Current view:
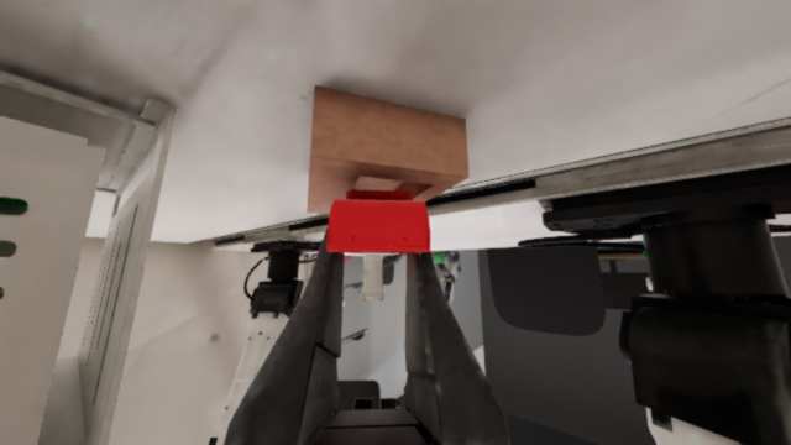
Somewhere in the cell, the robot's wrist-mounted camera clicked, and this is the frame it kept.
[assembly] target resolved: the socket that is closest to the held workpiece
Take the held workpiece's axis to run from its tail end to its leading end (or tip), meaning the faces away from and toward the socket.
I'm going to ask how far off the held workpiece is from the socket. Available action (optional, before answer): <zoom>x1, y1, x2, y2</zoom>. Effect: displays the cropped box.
<zoom>260, 0, 590, 330</zoom>
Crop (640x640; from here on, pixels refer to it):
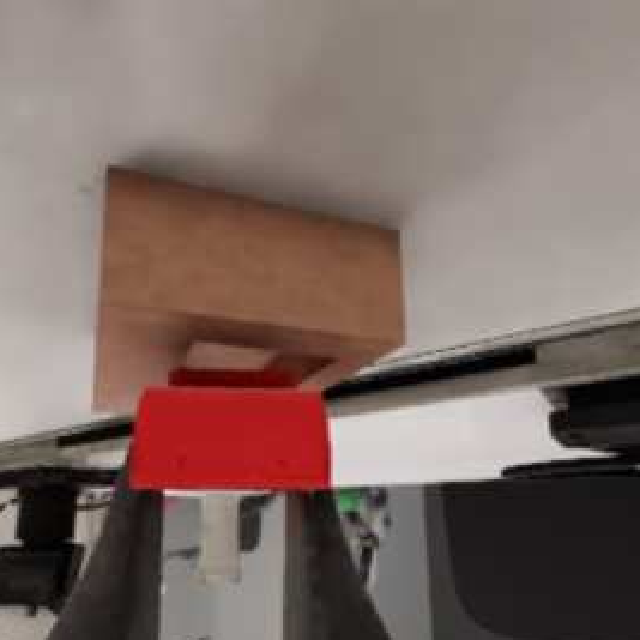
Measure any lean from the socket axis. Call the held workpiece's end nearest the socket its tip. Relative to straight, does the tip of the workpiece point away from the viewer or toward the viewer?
toward
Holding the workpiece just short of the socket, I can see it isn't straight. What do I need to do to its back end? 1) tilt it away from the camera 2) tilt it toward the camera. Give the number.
2
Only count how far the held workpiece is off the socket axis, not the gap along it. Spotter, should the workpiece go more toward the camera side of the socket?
No
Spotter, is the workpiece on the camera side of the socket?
Yes
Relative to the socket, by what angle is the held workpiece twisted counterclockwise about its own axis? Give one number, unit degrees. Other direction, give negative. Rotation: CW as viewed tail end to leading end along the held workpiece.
+16
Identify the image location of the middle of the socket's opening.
(232, 386)
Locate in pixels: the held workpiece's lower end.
(232, 383)
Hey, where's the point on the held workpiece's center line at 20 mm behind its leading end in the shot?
(231, 472)
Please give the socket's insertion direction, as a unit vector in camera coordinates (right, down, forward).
[0.00, -0.98, 0.18]
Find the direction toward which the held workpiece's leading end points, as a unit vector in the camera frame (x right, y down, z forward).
[0.00, -0.99, 0.13]
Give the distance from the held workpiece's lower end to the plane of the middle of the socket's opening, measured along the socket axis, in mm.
7.1 mm
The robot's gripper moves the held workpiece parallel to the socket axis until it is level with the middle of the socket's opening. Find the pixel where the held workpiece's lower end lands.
(232, 353)
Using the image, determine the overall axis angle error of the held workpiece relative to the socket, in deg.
3 degrees
